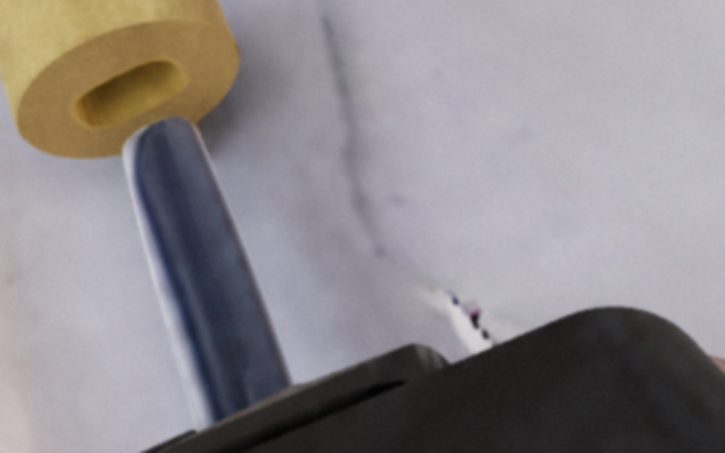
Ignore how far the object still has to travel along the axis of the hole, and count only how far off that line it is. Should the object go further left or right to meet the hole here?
left
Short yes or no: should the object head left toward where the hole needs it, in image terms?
Yes
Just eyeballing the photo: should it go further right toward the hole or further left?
It should go further left.
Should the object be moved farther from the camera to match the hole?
No
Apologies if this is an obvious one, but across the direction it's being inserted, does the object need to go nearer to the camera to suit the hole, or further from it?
nearer
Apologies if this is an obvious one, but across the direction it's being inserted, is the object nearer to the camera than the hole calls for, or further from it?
further
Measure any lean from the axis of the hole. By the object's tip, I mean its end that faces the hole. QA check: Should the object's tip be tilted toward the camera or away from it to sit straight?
The tip should be tilted 11° toward the camera.
